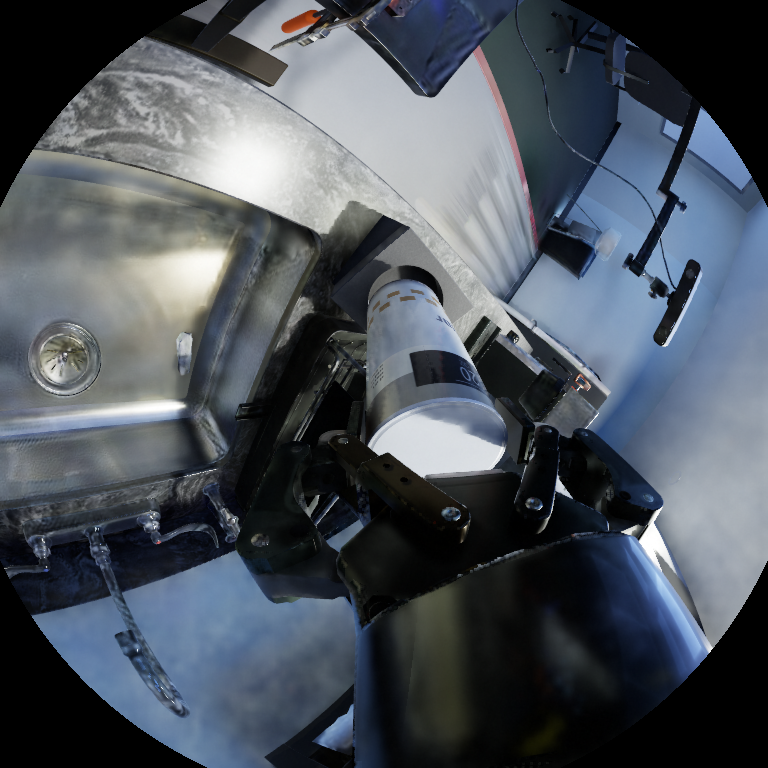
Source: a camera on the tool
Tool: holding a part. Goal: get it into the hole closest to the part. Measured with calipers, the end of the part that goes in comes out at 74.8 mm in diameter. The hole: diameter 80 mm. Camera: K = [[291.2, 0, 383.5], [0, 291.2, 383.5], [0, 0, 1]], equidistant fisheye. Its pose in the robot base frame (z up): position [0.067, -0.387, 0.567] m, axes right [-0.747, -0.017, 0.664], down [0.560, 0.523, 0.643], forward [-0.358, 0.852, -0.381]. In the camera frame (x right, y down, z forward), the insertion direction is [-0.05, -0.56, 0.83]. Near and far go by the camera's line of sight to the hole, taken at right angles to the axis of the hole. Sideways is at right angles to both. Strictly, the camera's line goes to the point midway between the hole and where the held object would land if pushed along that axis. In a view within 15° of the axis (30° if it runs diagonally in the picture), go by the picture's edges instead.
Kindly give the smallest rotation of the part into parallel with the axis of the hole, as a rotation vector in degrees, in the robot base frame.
[2, -1, -2]
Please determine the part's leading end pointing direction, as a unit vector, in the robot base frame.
[-0.59, 0.36, -0.72]
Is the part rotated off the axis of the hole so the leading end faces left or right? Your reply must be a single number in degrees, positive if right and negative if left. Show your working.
Leading end at (404, 314)
50 mm back along its center line: (410, 337)
If it were straight, that would be at (410, 334)
The difference has a component of 1.7 px left
At about 1.17 px/mm, that's 1.7 / 1.17 = 1.5 mm
Its rear end leans asin(1.5 / 50) = 2° that way, so its leading end points right
Final answer: 2
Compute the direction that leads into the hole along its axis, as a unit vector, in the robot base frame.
[-0.57, 0.42, -0.71]
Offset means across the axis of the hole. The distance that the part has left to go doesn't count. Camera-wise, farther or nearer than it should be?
Farther
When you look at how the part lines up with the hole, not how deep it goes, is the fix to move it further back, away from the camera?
No
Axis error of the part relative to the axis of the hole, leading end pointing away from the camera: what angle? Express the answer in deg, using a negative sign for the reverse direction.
-3
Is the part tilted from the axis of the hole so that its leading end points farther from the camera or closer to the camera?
Closer
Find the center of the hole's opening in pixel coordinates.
(406, 302)
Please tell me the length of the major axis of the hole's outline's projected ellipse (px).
76
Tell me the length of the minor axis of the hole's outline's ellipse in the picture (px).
71
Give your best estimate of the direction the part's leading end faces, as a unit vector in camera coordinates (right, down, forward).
[-0.04, -0.60, 0.80]
